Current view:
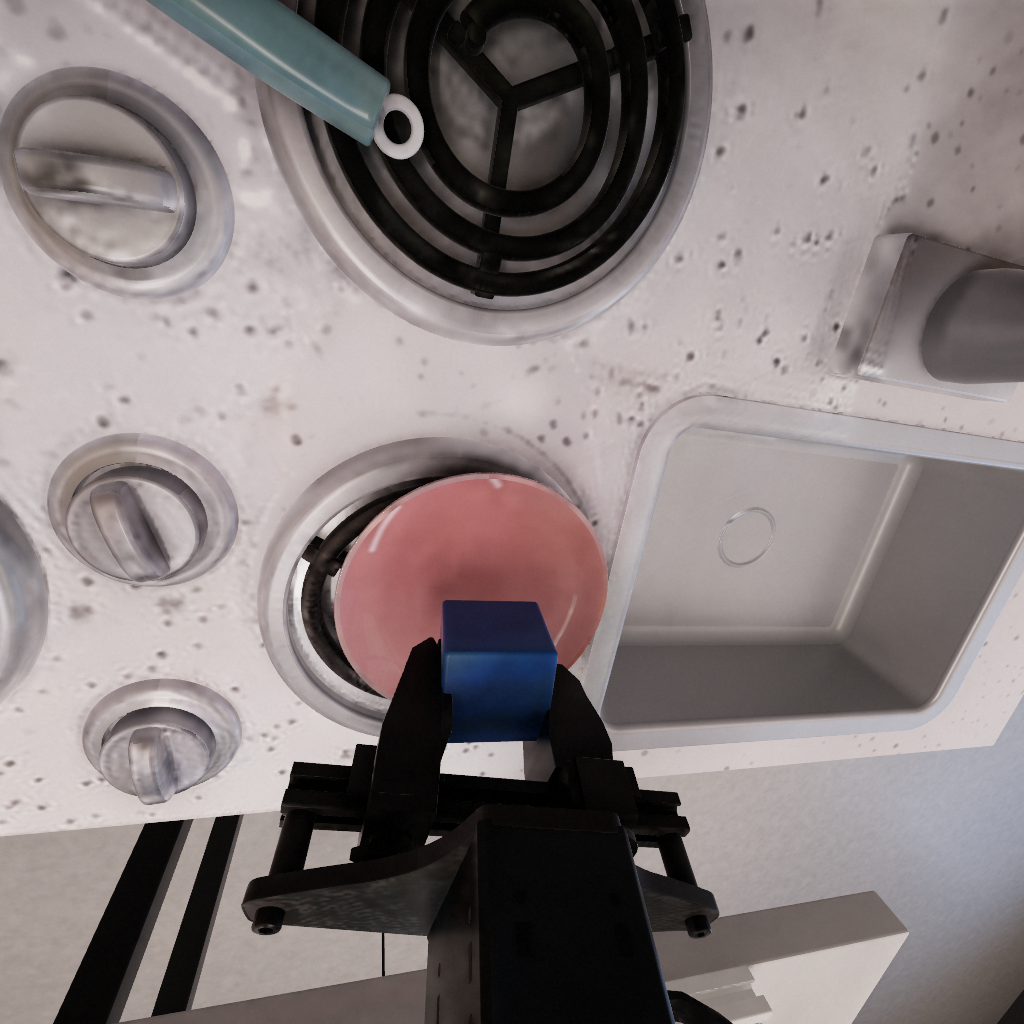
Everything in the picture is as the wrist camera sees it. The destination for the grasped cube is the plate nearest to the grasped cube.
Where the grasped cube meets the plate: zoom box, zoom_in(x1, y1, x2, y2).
zoom_in(200, 300, 710, 810)
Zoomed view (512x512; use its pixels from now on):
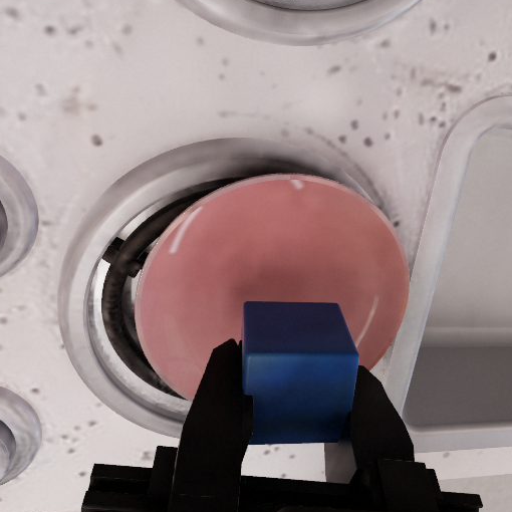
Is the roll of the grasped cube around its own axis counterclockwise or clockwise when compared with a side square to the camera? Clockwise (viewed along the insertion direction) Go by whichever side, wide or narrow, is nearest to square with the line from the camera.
clockwise
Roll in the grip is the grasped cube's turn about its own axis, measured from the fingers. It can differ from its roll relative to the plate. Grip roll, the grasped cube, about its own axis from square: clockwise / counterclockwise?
counterclockwise
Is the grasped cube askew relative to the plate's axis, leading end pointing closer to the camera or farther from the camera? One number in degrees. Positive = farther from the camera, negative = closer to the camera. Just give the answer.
4
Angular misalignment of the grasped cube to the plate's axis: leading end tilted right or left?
right
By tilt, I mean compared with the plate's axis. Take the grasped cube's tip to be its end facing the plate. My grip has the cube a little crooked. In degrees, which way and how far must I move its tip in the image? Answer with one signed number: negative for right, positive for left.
4°
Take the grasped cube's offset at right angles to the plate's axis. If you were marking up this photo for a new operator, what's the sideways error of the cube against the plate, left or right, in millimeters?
Left, 1.2 mm
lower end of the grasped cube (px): [288, 341]
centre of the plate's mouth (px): [280, 307]
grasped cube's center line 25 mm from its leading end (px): [297, 390]
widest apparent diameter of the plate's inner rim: 266 px
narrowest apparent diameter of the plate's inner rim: 224 px
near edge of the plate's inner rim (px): [241, 188]
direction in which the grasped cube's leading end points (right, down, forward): [-0.14, -0.31, 0.94]
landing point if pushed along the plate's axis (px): [277, 309]
